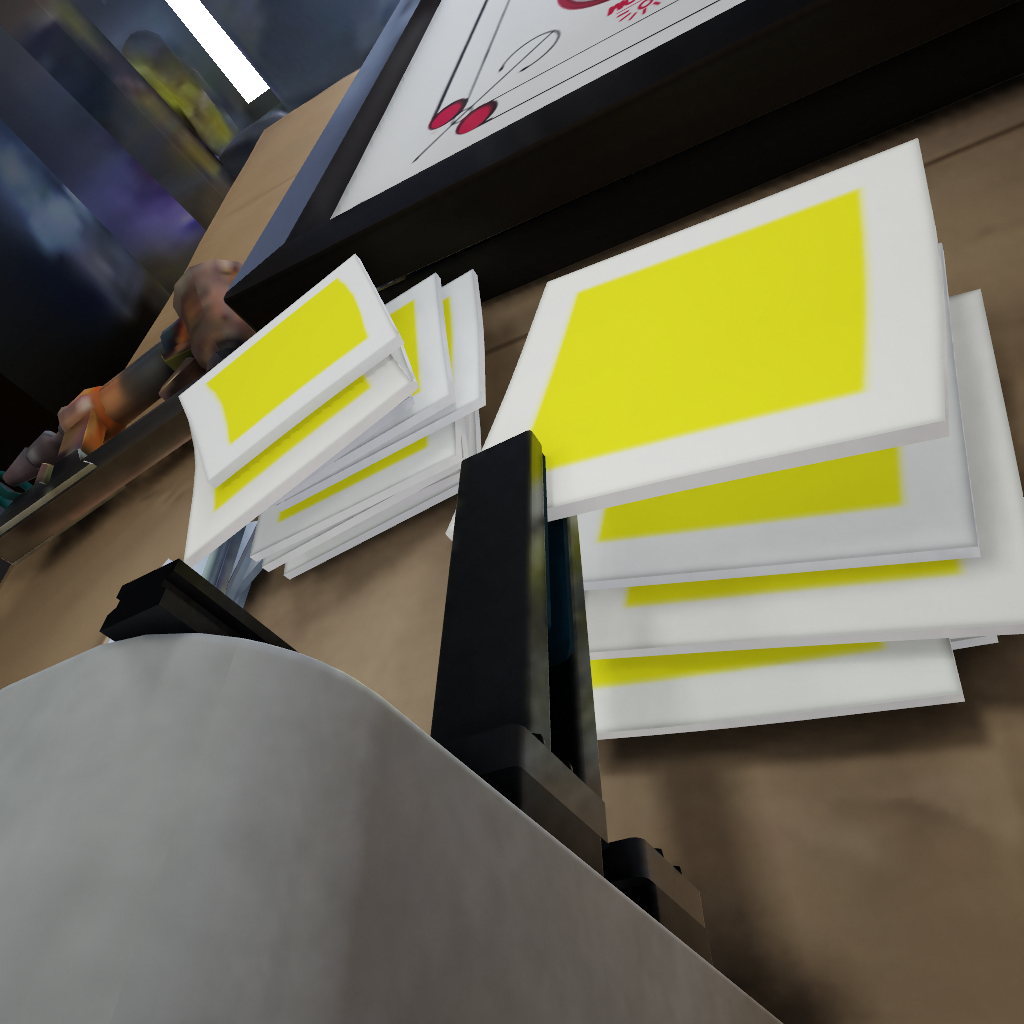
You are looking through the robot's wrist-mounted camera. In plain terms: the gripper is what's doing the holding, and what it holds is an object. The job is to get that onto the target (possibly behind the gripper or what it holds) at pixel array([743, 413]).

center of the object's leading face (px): (691, 345)
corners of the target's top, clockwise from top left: (605, 333), (943, 238), (979, 547), (545, 586)
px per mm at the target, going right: 3.8
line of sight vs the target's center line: 46.6°
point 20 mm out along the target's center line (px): (719, 362)
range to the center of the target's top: 22.6 cm
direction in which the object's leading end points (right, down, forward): [0.51, 0.63, 0.59]
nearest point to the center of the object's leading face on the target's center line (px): (702, 327)
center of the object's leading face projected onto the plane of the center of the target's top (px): (734, 430)
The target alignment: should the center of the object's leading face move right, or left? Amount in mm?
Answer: right, 4.3 mm
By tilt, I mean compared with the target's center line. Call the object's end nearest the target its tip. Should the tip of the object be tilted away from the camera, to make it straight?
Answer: Yes
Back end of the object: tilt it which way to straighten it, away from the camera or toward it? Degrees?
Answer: Toward the camera, 4.6°
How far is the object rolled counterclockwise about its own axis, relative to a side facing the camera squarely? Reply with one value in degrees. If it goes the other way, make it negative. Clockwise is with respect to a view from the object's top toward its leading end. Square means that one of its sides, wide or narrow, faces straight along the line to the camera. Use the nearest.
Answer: -19.6
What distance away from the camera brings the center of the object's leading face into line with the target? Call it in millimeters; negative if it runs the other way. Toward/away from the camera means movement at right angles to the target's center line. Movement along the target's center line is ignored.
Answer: 4.4
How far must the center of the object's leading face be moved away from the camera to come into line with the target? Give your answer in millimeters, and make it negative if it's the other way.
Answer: 4.4
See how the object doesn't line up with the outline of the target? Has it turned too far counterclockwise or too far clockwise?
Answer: counterclockwise
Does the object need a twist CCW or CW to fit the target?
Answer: It needs a 2.8° twist CW.
